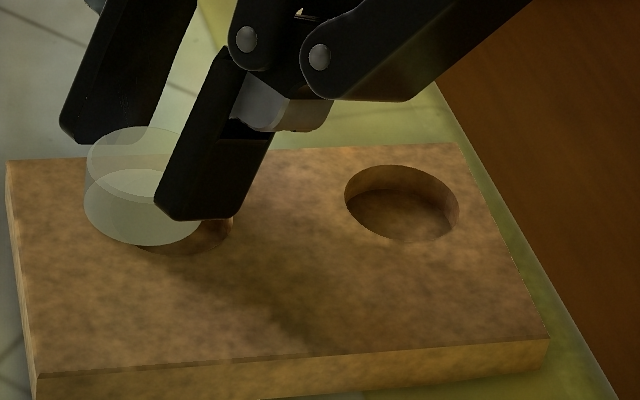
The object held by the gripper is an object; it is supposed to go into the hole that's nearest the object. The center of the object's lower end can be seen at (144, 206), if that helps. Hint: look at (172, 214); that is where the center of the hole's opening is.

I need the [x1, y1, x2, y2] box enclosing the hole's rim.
[110, 174, 233, 255]

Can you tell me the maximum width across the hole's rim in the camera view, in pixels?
123 px

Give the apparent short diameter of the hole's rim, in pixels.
81 px

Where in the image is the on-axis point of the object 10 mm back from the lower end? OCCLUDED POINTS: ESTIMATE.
(147, 171)

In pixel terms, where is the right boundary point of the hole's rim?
(233, 220)

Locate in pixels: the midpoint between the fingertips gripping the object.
(145, 174)

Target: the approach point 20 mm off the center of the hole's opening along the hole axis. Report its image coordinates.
(179, 145)

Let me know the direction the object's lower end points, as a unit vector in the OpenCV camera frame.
[-0.15, 0.77, 0.62]

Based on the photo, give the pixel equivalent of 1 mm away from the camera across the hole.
2.9

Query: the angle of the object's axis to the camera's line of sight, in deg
50°

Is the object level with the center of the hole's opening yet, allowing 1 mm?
yes

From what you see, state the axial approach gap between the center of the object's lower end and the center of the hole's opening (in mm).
0.7 mm

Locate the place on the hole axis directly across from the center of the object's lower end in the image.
(172, 211)

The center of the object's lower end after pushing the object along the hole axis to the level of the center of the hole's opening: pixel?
(143, 208)

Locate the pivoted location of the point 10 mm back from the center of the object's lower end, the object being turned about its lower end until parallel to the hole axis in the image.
(147, 172)

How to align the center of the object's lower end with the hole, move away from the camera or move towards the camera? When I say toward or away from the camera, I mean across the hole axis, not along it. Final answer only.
towards

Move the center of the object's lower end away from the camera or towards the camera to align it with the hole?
towards

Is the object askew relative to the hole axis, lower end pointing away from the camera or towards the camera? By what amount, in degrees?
towards, 1°

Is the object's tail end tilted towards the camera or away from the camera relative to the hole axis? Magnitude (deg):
away, 1°
